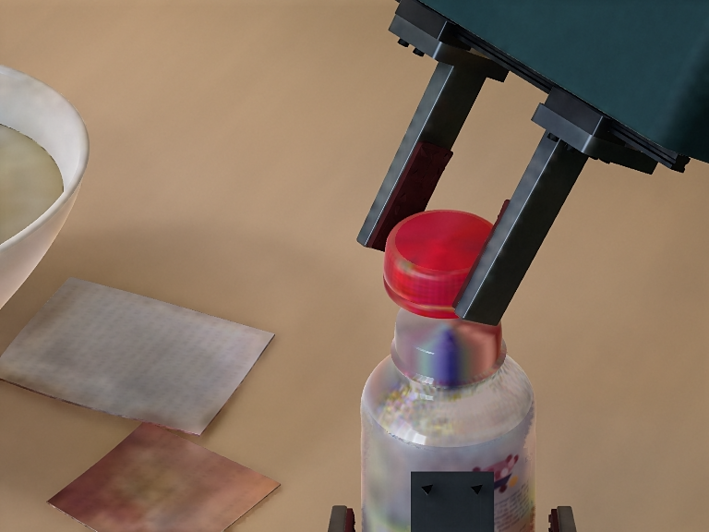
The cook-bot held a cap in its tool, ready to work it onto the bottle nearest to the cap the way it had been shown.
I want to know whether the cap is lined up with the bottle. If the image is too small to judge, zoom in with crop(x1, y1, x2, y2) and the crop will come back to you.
crop(300, 210, 520, 430)
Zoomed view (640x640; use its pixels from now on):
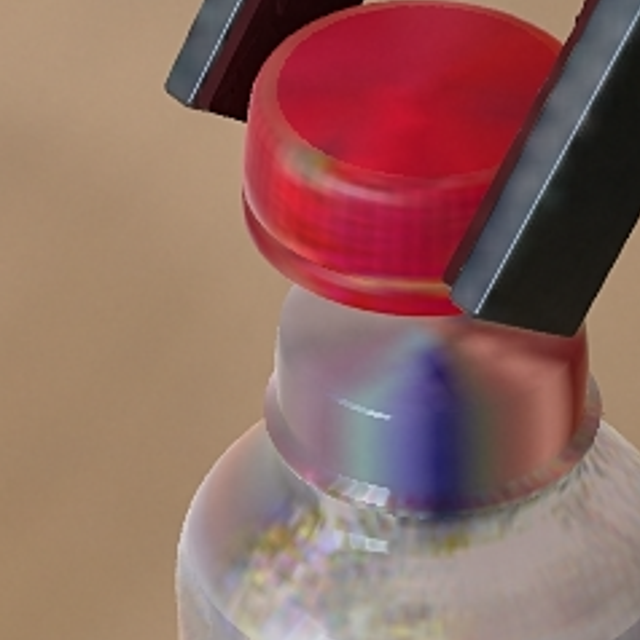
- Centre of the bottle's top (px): (432, 320)
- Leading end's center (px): (421, 210)
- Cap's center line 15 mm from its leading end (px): (423, 105)
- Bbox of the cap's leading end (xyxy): [242, 105, 600, 319]
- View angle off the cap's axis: 53°
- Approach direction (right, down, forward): [0.02, 0.82, 0.58]
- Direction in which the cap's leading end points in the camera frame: [0.01, 0.80, 0.59]
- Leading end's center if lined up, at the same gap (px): (432, 205)
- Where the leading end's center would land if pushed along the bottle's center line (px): (421, 324)
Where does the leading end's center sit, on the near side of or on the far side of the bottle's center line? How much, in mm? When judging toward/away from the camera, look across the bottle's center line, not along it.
Near side, 0.9 mm
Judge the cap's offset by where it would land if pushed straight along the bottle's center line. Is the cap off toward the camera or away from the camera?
toward the camera
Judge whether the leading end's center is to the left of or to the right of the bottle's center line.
Left
